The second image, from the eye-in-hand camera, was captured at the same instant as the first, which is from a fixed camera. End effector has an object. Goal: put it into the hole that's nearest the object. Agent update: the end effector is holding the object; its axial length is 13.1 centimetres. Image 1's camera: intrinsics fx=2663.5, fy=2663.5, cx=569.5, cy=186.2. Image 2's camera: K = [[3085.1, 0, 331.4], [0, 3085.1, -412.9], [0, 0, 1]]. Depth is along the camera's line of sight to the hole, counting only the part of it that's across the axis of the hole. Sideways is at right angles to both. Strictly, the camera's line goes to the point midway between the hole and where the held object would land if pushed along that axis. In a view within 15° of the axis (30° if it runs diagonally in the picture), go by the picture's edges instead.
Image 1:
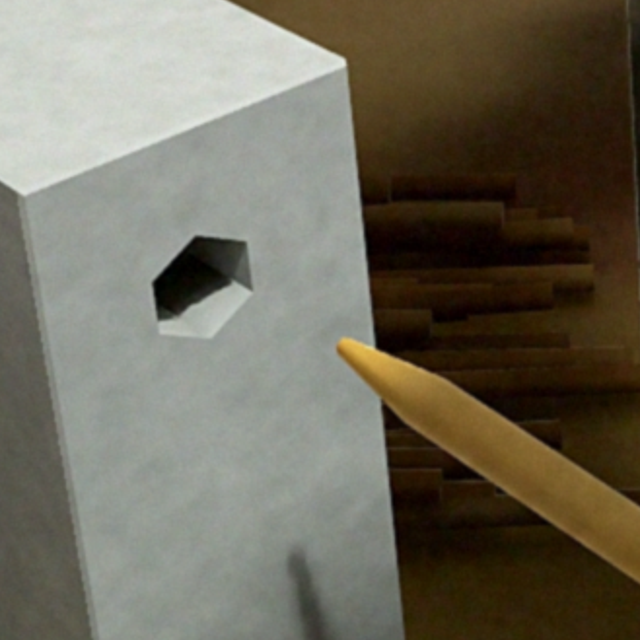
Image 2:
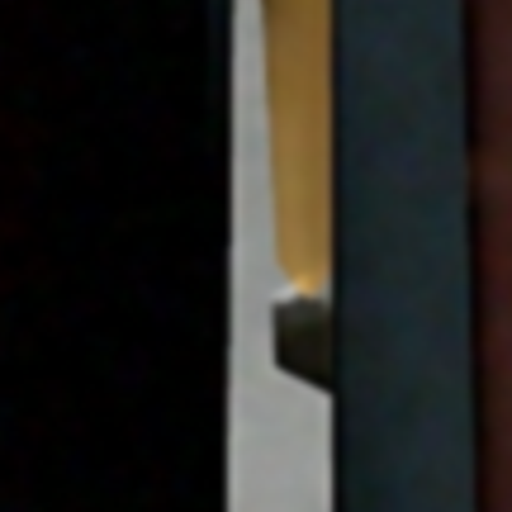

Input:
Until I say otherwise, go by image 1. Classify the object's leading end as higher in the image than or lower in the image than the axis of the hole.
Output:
Higher
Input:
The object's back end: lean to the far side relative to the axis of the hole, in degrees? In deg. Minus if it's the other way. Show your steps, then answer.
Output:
If it were straight, the object would be seen about 45° from end-on
It's seen about 48° from end-on
Its back end leans 48 - 45 = 3° to the far side, so its leading end points to the near side
So: 3
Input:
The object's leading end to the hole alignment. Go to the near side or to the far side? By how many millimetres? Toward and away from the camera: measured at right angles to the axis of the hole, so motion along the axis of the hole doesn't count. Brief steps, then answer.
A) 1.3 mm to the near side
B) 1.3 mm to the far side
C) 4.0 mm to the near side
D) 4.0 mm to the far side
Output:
Leading end at (343, 346), hole at (203, 287)
Gap along the axis ≈ 14.8 mm
Pushed straight in, it lands at (227, 274)
Its miss has a component of 13.1 px to the far side
Scale that way ≈ 9.85 px/mm
Offset = 13.1 / 9.85 = 1.3 mm
So: A
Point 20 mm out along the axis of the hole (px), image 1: (362, 387)
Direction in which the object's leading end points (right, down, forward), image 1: [-0.67, -0.38, 0.63]
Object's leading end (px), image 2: (308, 285)
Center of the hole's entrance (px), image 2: (338, 329)
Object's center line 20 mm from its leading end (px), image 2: (306, 185)
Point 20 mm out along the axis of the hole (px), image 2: (346, 262)
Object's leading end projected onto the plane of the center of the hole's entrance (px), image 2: (304, 333)
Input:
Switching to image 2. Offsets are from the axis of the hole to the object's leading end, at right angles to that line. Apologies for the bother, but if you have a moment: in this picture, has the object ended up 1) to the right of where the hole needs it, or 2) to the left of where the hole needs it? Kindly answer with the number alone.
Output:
2
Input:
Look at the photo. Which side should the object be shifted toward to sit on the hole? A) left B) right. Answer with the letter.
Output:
B
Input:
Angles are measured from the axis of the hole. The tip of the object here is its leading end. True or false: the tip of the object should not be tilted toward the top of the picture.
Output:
False
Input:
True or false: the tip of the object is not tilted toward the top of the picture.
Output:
True
